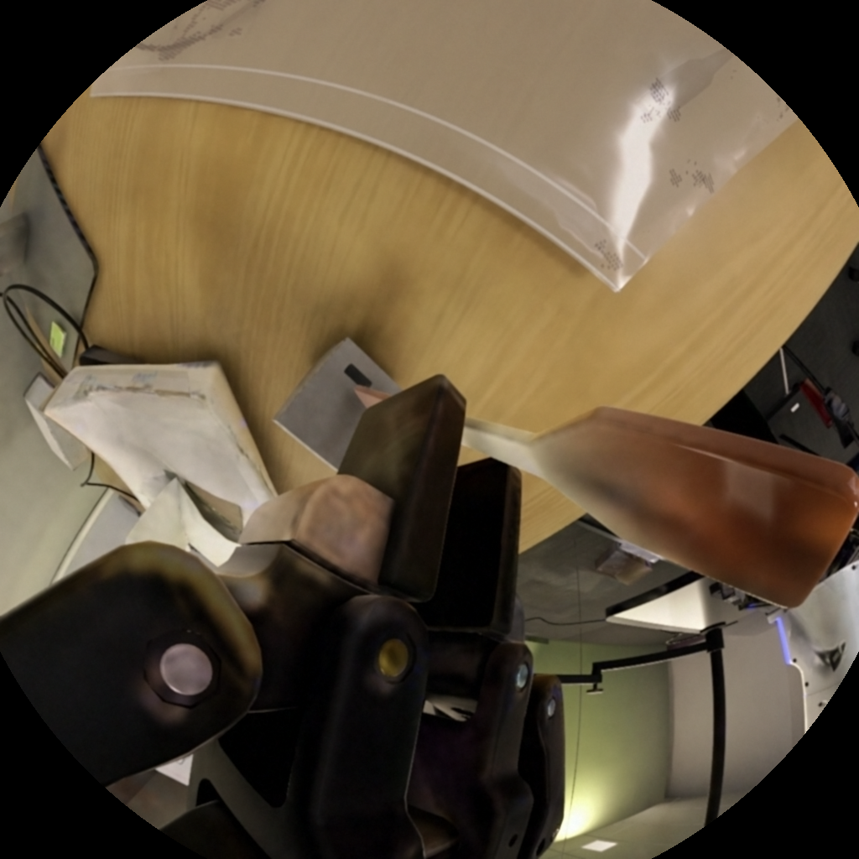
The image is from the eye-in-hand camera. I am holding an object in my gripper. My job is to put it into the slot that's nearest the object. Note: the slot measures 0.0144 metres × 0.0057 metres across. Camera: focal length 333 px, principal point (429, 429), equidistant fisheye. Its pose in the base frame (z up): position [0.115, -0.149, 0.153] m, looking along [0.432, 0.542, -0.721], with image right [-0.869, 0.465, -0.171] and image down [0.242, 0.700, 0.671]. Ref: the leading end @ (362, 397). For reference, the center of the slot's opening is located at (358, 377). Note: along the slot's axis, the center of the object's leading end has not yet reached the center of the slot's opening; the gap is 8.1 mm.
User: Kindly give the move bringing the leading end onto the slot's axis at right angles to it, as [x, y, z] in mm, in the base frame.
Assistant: [-2.8, -6.3, -6.3]
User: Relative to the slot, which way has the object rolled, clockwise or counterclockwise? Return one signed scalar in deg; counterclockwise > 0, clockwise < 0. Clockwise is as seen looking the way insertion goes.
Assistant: -11.5
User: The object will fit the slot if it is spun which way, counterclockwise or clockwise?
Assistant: counterclockwise
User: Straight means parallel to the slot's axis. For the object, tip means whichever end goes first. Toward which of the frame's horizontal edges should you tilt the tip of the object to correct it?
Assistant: Toward the bottom edge
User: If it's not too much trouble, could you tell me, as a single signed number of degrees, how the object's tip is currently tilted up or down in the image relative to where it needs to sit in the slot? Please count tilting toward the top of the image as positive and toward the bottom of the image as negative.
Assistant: +6.6°
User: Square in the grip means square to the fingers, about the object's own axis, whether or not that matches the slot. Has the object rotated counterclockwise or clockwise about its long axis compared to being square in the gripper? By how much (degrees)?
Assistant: 10.2° clockwise
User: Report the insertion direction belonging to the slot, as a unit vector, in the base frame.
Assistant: [0.81, 0.20, -0.56]
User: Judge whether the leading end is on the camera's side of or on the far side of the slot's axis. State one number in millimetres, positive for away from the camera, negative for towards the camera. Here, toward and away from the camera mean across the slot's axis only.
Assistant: -3
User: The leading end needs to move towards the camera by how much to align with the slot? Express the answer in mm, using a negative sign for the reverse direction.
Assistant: -3
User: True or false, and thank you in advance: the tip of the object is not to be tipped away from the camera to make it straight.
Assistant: True
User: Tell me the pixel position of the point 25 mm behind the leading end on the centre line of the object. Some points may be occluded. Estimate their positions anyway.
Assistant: (380, 402)
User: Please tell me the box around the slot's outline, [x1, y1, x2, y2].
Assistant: [342, 362, 373, 392]
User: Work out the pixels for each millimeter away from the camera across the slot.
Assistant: 2.1
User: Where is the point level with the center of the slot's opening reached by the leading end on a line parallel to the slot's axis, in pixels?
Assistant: (356, 397)
